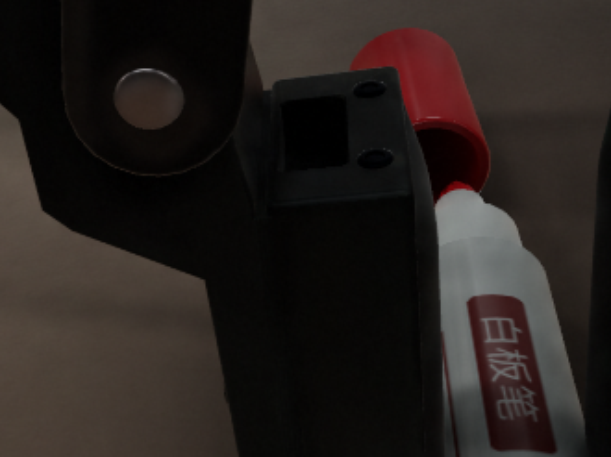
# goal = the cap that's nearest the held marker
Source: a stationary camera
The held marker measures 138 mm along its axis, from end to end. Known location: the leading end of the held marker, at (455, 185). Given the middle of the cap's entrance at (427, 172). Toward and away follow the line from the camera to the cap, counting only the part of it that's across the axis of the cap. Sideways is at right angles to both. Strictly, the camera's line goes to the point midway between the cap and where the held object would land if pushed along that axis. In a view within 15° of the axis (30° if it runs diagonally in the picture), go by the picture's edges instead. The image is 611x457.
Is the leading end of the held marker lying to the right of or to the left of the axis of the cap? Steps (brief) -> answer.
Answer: Leading end at (455, 185), cap at (427, 172)
Gap along the axis ≈ 1.7 mm
Pushed straight in, it lands at (453, 179)
Its miss has a component of 22.6 px to the right
Scale that way ≈ 7.66 px/mm
Offset = 22.6 / 7.66 = 3.0 mm
So: Right
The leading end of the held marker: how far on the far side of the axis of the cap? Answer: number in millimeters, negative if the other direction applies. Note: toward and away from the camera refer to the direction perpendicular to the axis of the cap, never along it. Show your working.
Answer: Leading end at (455, 185), cap at (427, 172)
Gap along the axis ≈ 1.7 mm
Pushed straight in, it lands at (453, 179)
Its miss has a component of 14.4 px further from the camera
Scale that way ≈ 6.03 px/mm
Offset = 14.4 / 6.03 = 2.4 mm
So: 2.4
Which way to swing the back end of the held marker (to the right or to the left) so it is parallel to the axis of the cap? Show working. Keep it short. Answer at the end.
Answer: Leading end at (455, 185)
50 mm back along its center line: (500, 439)
If it were straight, that would be at (532, 442)
The difference has a component of 30.3 px to the left
At about 10.22 px/mm, that's 30.3 / 10.22 = 3.0 mm
Its back end leans asin(3.0 / 50) = 3° that way, so its leading end points to the right
So: Right
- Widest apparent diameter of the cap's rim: 106 px
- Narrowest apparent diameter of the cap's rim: 83 px
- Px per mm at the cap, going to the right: 7.6
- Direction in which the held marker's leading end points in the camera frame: [0.18, -0.61, 0.77]
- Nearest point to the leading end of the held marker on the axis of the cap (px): (429, 178)
